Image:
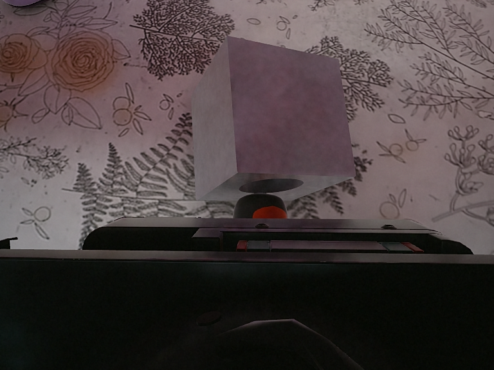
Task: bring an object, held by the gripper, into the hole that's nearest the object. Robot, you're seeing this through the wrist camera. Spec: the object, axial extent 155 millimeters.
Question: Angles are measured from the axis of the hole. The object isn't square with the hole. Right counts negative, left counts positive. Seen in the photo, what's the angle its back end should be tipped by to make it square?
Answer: -4°
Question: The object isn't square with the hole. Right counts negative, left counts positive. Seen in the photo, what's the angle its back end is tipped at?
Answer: 4°
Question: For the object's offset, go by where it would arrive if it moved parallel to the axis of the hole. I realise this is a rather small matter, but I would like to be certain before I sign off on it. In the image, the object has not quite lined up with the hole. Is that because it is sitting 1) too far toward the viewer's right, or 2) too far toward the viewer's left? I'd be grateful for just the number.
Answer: 2
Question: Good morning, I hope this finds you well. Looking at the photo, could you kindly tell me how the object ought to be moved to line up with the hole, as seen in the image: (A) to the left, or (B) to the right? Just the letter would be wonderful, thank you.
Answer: B
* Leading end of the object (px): [259, 194]
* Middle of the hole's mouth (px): [270, 186]
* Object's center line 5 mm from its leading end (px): [259, 206]
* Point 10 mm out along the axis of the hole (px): [273, 210]
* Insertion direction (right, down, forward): [-0.08, -0.97, 0.22]
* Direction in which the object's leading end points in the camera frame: [0.00, -0.97, 0.25]
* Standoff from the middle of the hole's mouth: 2.5 mm
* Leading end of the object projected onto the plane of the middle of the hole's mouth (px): [259, 188]
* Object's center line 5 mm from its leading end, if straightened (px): [260, 206]
